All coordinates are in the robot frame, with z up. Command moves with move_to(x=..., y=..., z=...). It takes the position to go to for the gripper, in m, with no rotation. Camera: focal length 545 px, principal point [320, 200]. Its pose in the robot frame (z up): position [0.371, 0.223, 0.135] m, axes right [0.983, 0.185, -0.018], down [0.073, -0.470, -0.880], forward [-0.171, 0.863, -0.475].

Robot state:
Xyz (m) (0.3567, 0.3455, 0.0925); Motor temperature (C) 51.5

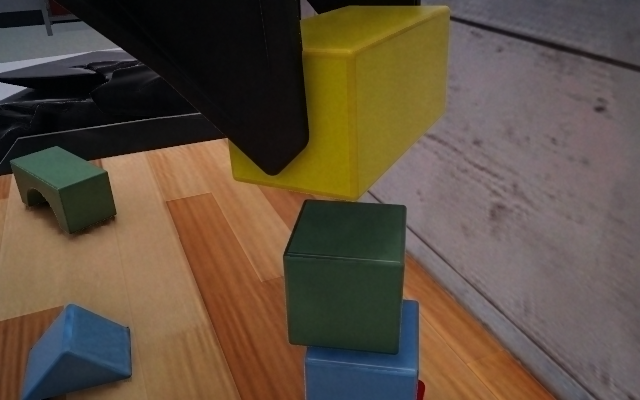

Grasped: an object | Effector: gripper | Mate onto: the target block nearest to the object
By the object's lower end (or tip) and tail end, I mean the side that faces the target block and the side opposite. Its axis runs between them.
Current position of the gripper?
(0.3567, 0.3455, 0.0925)
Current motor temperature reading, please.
51.5 C
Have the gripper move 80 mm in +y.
move_to(x=0.3567, y=0.4255, z=0.0925)
